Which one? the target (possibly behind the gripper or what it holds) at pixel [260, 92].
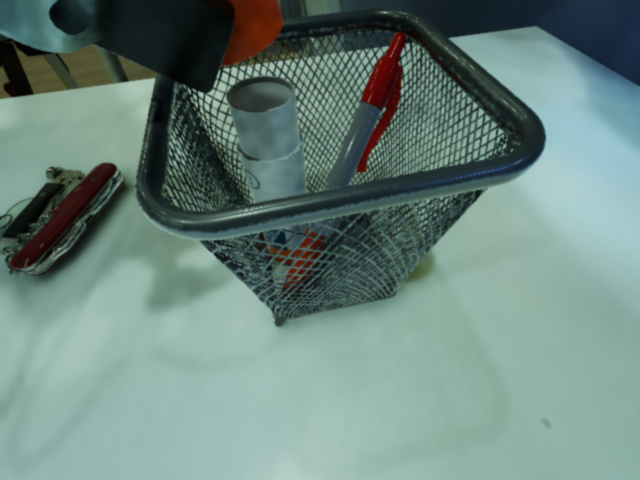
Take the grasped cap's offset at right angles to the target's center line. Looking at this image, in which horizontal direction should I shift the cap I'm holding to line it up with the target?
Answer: To the right.

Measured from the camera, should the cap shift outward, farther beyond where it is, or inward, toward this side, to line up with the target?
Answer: Outward

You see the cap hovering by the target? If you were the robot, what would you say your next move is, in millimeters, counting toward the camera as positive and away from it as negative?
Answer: -2.1 mm

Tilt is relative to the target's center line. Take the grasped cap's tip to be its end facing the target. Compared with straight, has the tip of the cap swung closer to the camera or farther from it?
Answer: farther

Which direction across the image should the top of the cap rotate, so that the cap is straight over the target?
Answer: Right

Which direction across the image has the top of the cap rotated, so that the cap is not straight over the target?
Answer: Left

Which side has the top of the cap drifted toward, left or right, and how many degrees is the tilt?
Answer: Left, 13°
